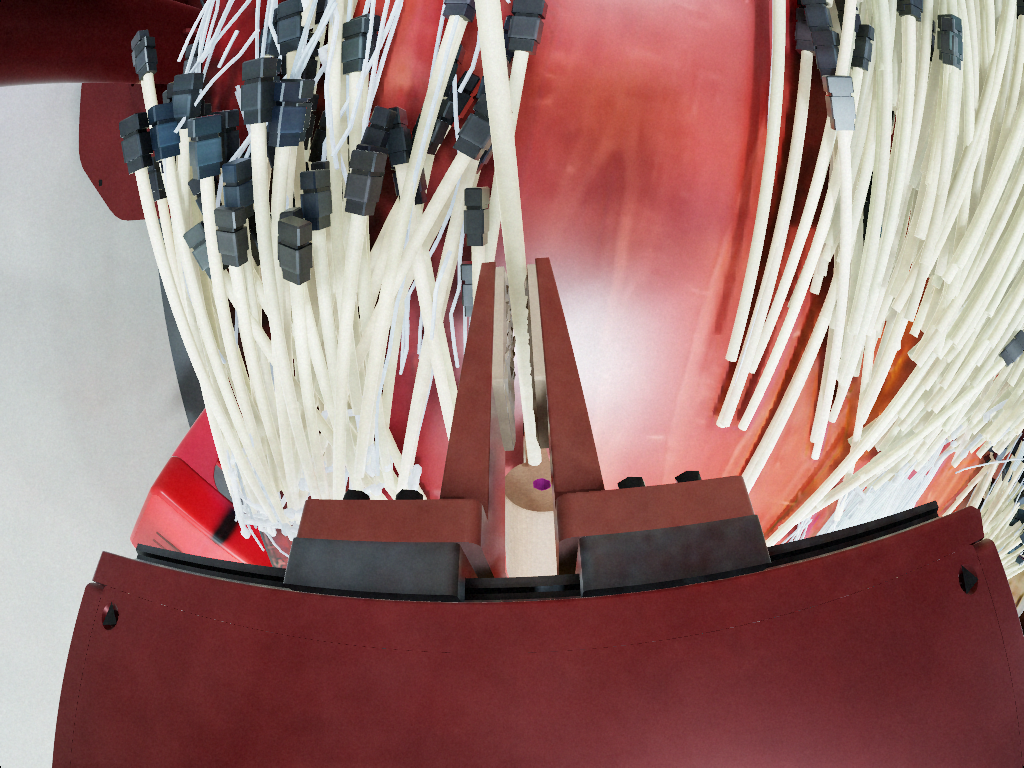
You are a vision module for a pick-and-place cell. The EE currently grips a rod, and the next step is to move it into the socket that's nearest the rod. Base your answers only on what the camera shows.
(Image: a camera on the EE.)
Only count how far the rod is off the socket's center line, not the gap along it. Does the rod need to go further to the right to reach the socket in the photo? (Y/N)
Y
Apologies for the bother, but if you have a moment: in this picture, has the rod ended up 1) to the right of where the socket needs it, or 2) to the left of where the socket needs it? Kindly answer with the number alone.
2
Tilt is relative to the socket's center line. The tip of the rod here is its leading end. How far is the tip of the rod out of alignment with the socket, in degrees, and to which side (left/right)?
3 degrees, right
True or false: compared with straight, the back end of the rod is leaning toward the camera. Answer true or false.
true
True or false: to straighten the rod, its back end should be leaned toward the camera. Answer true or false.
false
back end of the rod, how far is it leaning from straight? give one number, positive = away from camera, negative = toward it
-15°
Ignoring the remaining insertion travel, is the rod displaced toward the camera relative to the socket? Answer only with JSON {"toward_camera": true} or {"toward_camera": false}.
{"toward_camera": false}
